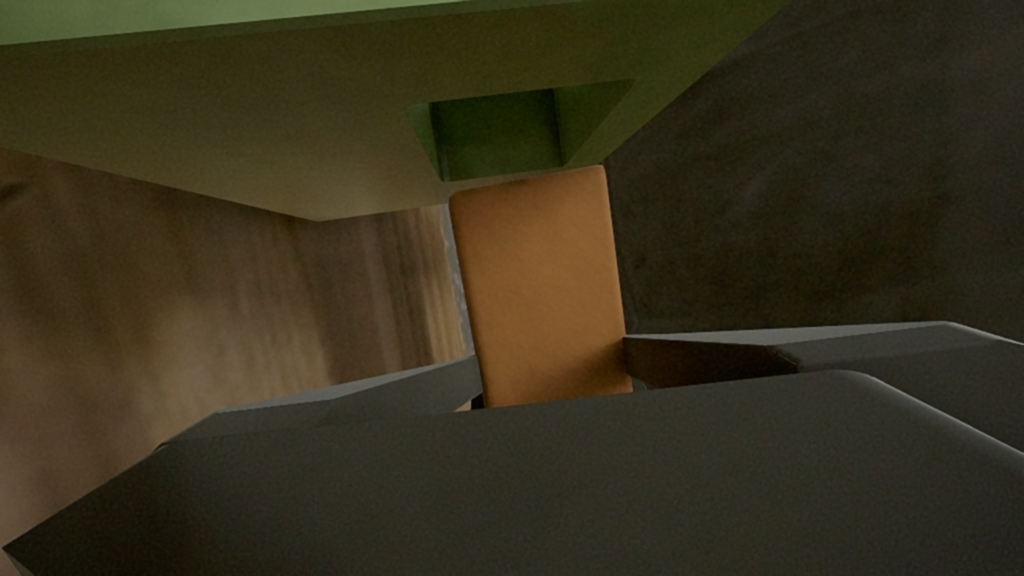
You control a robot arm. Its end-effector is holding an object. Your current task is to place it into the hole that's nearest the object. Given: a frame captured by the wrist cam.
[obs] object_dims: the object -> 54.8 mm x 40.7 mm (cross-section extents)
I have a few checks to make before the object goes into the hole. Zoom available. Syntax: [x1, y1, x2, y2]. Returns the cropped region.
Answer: [230, 0, 740, 510]
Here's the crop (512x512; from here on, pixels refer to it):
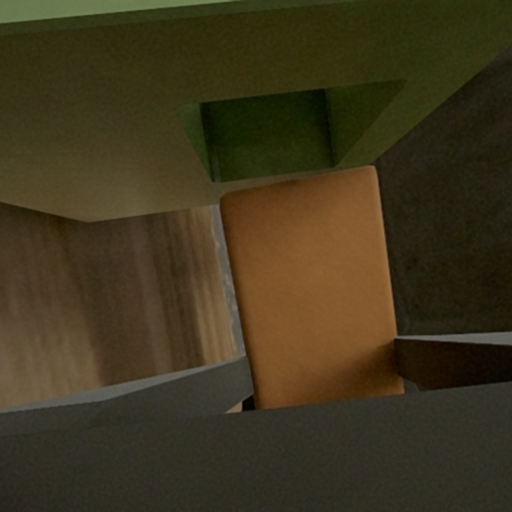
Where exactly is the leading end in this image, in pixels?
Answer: (298, 193)
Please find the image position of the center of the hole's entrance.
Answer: (281, 147)
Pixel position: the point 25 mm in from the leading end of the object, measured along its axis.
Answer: (310, 269)
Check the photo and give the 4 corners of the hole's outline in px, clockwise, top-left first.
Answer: (171, 106), (411, 78), (335, 167), (212, 183)
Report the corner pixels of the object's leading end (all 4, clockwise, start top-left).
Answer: (216, 191), (375, 161), (351, 194), (253, 212)
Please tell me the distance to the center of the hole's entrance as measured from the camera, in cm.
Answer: 9.9 cm
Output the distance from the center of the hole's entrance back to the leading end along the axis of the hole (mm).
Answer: 10.4
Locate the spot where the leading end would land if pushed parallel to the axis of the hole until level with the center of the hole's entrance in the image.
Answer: (294, 161)
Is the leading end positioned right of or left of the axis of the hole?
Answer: Right
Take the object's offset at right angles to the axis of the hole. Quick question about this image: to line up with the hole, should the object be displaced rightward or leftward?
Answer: It should be displaced leftward.
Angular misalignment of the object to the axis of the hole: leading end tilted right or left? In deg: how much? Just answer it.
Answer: 0.5° left
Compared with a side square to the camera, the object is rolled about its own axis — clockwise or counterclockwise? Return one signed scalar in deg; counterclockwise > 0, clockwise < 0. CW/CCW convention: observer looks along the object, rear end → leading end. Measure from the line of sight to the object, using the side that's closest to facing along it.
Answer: 1.2
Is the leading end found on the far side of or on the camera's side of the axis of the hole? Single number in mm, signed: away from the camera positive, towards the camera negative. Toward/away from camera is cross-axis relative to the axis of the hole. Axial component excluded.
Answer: 15.7
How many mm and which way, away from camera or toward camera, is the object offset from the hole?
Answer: 15.7 mm away from the camera.
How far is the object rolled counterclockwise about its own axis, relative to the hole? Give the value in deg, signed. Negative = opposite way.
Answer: 10.4
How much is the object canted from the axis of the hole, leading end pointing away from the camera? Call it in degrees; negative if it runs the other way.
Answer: -1.3
